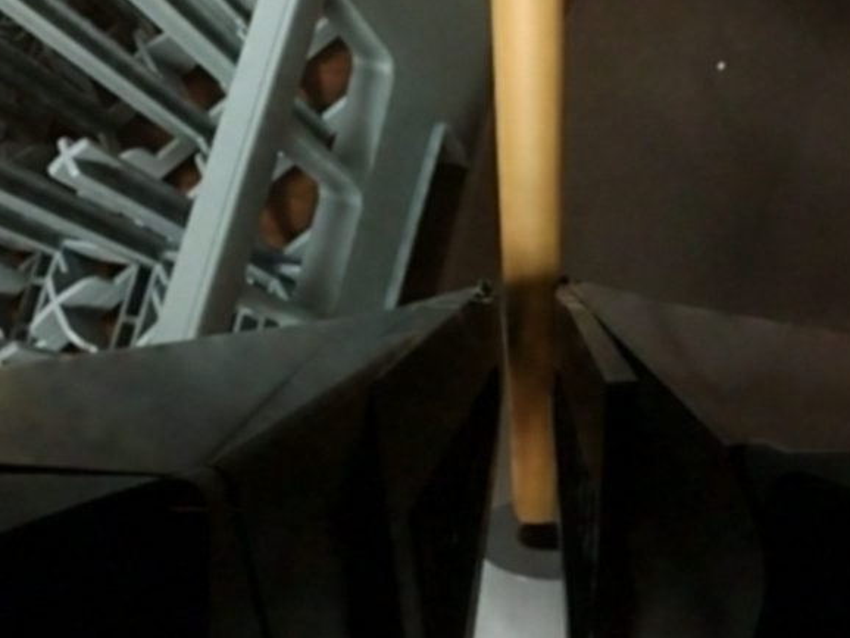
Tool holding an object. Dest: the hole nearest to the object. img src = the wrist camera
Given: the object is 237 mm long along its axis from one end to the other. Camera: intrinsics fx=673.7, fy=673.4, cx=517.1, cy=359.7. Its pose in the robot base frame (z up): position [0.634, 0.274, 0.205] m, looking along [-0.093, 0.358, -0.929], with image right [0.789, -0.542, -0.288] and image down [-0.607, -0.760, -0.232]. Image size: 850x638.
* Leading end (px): (535, 511)
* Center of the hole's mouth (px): (544, 535)
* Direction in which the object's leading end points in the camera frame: [0.02, 0.85, 0.53]
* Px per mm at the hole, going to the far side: 2.9
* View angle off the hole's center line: 58°
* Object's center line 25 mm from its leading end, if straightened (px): (543, 370)
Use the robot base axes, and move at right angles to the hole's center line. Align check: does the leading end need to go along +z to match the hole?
No
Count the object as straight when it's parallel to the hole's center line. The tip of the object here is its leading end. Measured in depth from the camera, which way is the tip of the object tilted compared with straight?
Away from the camera
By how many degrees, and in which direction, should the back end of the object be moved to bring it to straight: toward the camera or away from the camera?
15°, away from the camera
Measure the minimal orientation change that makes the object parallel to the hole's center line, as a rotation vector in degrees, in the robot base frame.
[-11, 10, 1]
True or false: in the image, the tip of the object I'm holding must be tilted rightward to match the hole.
False
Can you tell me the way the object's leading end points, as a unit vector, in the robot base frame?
[-0.54, -0.47, -0.70]
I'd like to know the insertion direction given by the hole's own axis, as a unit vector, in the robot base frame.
[-0.64, -0.59, -0.49]
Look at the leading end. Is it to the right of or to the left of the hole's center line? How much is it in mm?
1.9 mm left
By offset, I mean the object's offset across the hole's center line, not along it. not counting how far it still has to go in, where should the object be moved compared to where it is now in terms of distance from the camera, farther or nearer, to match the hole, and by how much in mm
farther, 9.0 mm
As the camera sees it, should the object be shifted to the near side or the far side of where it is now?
the far side
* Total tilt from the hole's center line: 15°
